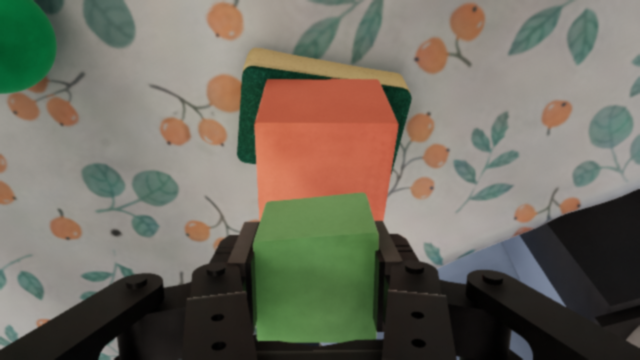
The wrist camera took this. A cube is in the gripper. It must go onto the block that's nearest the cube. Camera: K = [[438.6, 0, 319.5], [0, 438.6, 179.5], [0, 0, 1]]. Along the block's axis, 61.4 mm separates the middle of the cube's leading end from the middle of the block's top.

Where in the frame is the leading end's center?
(315, 239)

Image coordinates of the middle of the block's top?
(324, 185)

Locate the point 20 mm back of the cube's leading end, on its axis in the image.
(316, 262)

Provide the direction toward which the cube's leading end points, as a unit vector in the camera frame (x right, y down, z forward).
[-0.03, -0.26, 0.97]

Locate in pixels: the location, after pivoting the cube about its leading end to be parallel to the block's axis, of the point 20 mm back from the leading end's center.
(316, 276)

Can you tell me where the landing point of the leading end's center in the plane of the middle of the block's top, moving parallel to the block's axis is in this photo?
(314, 162)

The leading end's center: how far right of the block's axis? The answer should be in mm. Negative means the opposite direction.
-4.4

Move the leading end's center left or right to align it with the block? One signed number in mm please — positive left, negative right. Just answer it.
-4.4

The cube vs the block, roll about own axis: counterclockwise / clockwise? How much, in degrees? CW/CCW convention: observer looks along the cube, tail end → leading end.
1 deg counterclockwise

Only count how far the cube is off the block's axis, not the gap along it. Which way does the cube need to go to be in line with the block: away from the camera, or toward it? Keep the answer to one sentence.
It needs to go away from the camera.

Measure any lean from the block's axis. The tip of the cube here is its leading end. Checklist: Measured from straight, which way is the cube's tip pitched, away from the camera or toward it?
The tip is pitched 16° away from the camera.

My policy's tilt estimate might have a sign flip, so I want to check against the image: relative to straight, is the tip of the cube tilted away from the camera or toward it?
The tip is tilted away from the camera.

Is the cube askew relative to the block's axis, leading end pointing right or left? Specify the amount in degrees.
1 deg left

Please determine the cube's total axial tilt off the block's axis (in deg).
16

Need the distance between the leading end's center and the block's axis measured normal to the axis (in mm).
14.7
